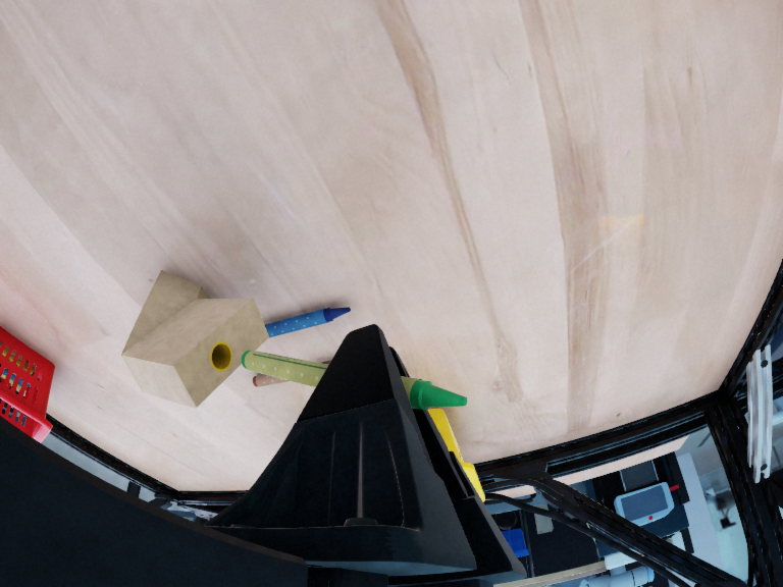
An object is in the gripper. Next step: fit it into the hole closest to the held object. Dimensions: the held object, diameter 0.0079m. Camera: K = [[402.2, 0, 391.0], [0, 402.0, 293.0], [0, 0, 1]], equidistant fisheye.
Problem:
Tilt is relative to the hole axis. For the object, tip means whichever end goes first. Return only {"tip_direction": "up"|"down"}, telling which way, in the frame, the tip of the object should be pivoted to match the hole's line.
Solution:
{"tip_direction": "down"}

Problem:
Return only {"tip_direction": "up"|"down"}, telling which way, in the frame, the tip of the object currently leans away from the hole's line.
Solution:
{"tip_direction": "up"}

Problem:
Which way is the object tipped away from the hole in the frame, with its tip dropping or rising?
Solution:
rising

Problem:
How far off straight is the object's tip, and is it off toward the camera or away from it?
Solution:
11°, away from the camera
